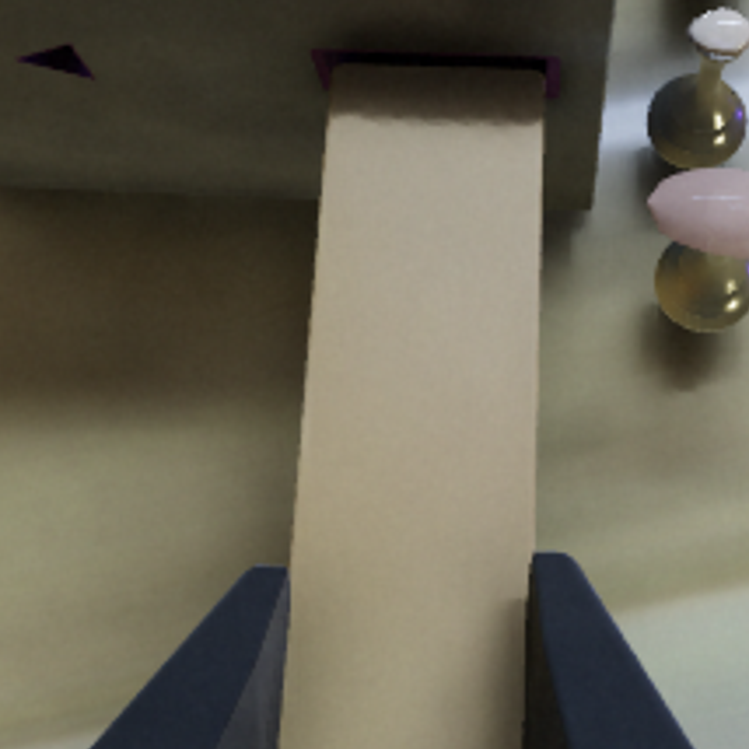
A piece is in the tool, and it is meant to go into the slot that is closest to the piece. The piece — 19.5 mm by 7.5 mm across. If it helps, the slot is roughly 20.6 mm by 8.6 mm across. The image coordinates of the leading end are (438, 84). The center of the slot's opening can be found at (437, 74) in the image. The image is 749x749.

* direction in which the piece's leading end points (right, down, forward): [0.04, -0.93, 0.36]
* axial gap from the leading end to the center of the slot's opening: 1.1 mm
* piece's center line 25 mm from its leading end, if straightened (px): (419, 343)
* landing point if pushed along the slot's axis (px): (439, 73)
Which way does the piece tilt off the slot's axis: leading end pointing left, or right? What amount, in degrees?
1 degree left
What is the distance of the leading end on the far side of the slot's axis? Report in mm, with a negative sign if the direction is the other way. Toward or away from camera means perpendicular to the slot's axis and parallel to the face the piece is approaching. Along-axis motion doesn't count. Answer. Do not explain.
-0.2
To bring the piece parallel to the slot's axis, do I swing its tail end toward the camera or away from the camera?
away
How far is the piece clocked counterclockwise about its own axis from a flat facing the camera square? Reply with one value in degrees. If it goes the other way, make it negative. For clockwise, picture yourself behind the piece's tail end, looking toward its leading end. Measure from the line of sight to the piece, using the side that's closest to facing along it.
+3
